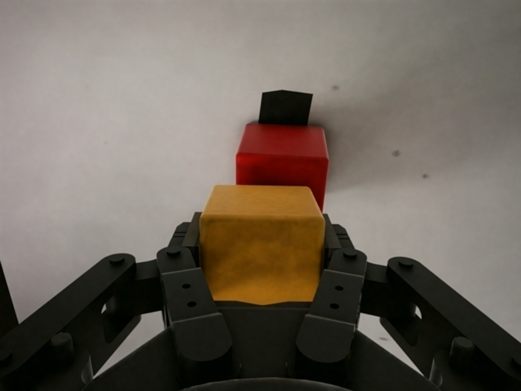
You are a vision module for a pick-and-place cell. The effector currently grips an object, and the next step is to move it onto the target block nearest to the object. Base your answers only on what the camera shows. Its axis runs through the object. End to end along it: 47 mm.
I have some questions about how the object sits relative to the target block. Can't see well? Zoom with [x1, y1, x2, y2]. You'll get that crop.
[130, 130, 360, 360]
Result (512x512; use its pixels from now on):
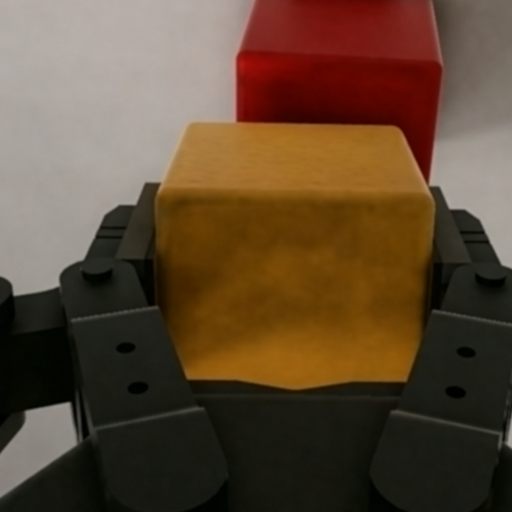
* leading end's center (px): (291, 223)
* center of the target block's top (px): (333, 152)
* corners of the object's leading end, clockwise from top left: (185, 119), (401, 124), (389, 319), (187, 316)
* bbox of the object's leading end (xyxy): [185, 119, 401, 319]
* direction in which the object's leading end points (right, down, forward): [0.00, -0.28, 0.96]
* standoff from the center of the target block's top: 1.72 cm
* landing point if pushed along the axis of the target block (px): (296, 182)
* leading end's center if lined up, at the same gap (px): (330, 192)
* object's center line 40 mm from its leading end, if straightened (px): (274, 347)
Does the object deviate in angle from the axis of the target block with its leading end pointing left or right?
left
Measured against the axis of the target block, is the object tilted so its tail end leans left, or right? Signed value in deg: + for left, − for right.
-4
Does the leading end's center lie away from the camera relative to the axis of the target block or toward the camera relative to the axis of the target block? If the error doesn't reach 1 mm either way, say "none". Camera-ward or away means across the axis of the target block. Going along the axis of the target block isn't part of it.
away
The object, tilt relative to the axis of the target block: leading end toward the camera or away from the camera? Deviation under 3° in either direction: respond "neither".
away
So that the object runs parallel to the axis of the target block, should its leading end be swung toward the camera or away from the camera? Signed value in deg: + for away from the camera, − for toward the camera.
-14
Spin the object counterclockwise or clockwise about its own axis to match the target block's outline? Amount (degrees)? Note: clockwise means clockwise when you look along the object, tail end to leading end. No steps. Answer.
clockwise, 1°
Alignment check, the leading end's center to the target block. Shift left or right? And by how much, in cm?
right, 0.80 cm
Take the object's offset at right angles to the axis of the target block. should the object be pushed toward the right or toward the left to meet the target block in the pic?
toward the right
